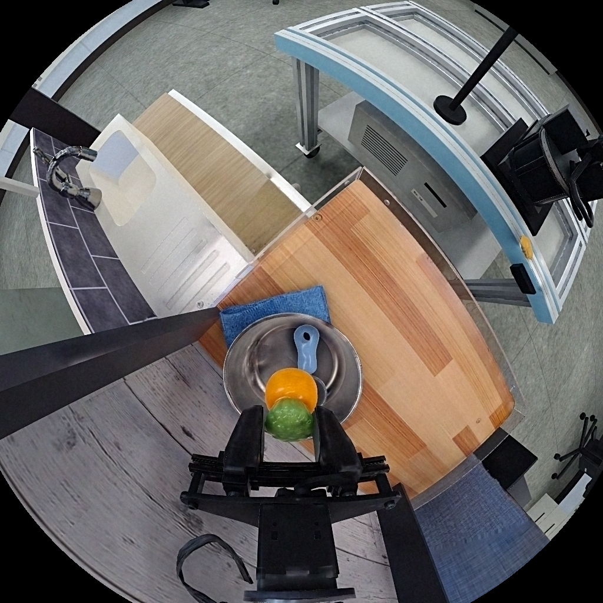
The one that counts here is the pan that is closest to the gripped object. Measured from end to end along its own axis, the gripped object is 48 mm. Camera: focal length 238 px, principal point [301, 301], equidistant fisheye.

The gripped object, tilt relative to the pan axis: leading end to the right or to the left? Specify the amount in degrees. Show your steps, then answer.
Leading end at [291, 385]
30 mm back along its center line: [291, 411]
If it were straight, that would be at [287, 403]
The difference has a component of 4.8 px to the right
At about 1.5 px/mm, that's 4.8 / 1.5 = 3.2 mm
Its rear end leans asin(3.2 / 30) = 6° that way, so its leading end points to the left
So: left, 6°
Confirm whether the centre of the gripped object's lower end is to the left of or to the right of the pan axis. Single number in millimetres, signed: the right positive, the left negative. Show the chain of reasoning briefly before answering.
Leading end at [291, 385], pan at [292, 383]
Gap along the axis ≈ 5.9 mm
Pushed straight in, it lands at [292, 382]
Its miss has a component of 0.3 px to the left
Scale that way ≈ 1.25 px/mm
Offset = 0.3 / 1.25 = 0.2 mm
So: -0.2
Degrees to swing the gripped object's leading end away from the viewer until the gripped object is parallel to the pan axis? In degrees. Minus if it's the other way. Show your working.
Leading end at [291, 385]
30 mm back along its center line: [291, 411]
If it were straight, that would be at [287, 403]
The difference has a component of 8.4 px away from the viewer
At about 1.26 px/mm, that's 8.4 / 1.26 = 6.7 mm
Its rear end leans asin(6.7 / 30) = 13° that way, so its leading end points toward the viewer
So: 13
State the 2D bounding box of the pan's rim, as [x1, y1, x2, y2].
[226, 316, 360, 437]
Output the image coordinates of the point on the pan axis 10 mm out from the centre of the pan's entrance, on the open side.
[291, 388]
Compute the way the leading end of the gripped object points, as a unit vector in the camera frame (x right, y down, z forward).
[-0.02, -0.30, 0.95]
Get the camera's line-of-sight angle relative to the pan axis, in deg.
24°
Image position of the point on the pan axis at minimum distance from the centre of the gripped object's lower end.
[291, 386]
